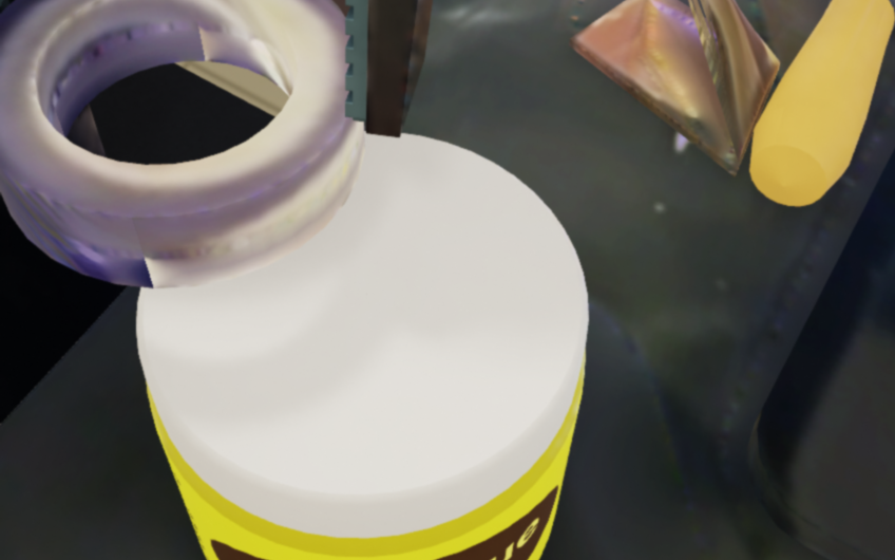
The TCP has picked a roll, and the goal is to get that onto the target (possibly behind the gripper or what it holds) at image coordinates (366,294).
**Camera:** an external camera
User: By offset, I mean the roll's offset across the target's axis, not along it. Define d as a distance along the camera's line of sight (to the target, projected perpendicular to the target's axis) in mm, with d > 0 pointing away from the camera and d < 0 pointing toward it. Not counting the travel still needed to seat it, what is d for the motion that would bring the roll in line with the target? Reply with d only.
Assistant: -15.4

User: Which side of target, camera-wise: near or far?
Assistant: Far.

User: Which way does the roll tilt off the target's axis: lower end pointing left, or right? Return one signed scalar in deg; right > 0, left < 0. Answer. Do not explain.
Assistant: -1

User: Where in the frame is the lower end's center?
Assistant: (186, 146)

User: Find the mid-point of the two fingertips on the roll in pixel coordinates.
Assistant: (181, 69)

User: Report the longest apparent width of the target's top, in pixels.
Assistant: 450 px

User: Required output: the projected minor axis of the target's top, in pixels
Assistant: 371 px

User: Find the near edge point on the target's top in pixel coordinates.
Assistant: (406, 496)

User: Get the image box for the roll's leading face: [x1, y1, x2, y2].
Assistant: [1, 24, 364, 289]

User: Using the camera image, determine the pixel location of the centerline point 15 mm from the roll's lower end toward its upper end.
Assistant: (171, 77)

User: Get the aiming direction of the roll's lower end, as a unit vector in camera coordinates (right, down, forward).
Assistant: [-0.09, 0.58, 0.81]

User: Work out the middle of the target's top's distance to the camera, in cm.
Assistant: 20.6 cm

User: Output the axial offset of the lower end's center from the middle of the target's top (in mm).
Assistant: 25.3 mm

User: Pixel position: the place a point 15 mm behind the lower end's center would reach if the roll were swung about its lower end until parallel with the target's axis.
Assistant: (170, 77)

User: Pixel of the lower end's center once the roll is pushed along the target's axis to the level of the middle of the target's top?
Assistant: (210, 243)
